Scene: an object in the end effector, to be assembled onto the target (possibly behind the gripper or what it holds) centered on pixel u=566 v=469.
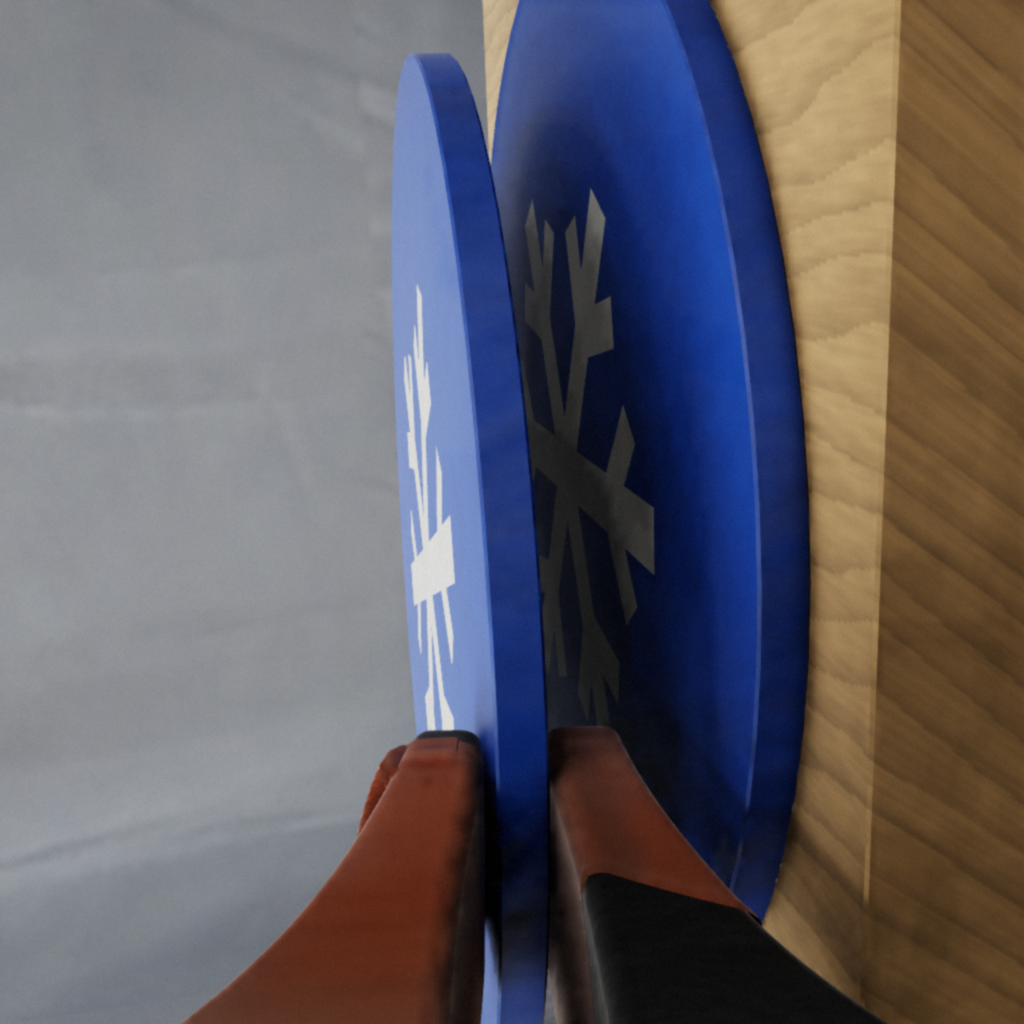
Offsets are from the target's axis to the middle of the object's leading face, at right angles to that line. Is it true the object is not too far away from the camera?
No

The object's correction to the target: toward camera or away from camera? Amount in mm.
Toward camera, 8.2 mm.

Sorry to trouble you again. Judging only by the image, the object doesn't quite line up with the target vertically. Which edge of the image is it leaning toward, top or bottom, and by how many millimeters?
Bottom, 13.9 mm
